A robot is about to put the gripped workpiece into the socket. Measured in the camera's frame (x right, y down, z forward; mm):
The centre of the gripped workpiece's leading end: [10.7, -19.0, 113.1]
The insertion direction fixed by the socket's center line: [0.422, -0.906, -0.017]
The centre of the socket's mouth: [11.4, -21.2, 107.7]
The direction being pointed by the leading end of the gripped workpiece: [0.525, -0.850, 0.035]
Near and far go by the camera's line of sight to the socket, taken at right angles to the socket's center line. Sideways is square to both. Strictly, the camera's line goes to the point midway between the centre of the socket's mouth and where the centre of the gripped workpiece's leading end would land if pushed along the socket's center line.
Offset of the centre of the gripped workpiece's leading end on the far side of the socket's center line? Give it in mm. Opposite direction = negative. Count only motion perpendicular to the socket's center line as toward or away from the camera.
+5.4
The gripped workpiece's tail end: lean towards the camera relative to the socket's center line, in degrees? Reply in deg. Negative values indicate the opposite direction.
+3
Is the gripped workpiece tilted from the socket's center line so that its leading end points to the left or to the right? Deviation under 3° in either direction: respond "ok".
Right
